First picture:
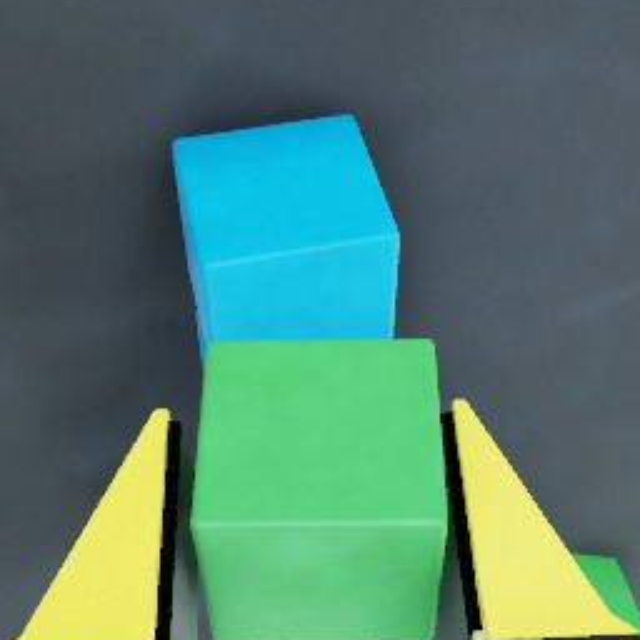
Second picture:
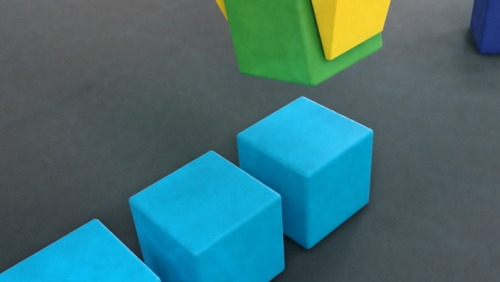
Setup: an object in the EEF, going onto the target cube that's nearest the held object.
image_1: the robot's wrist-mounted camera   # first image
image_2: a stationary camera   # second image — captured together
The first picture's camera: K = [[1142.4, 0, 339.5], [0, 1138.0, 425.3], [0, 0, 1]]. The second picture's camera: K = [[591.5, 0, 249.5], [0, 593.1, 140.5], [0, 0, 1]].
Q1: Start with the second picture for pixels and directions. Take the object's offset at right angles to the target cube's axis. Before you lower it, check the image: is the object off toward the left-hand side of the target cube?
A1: No
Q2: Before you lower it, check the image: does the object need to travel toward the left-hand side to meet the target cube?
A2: Yes
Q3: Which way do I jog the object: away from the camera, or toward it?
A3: toward
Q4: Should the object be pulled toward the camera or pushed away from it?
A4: pulled
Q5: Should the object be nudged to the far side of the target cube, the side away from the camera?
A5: No
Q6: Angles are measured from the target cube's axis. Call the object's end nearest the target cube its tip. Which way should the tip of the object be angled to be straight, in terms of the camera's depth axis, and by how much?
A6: Away from the camera, 10.0°
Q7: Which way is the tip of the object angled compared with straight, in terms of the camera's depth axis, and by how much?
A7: Toward the camera, 10.0°
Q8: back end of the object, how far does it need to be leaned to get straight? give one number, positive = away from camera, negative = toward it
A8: -10.0°
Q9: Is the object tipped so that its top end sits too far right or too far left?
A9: left
